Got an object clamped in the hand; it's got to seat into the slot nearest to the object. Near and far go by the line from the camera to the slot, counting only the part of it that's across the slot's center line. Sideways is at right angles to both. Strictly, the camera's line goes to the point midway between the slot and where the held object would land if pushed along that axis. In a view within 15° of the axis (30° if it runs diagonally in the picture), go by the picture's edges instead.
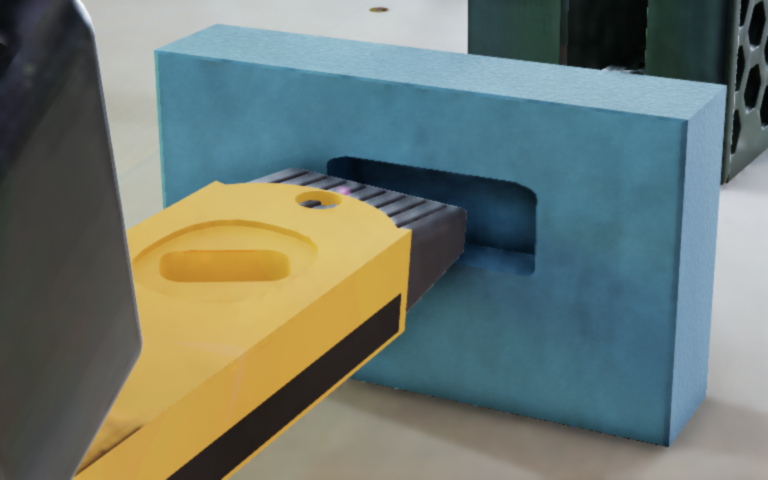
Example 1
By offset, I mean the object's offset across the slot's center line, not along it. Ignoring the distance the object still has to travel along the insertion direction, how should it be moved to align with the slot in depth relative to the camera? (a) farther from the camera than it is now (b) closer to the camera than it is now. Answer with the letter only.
b

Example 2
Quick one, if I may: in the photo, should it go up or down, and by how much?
Down, 6.8 mm

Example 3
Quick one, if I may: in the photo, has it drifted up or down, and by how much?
Up, 6.8 mm

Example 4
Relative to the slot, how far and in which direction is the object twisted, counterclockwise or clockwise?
It's twisted 4° clockwise.

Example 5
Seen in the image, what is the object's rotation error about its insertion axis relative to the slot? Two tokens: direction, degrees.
clockwise 4
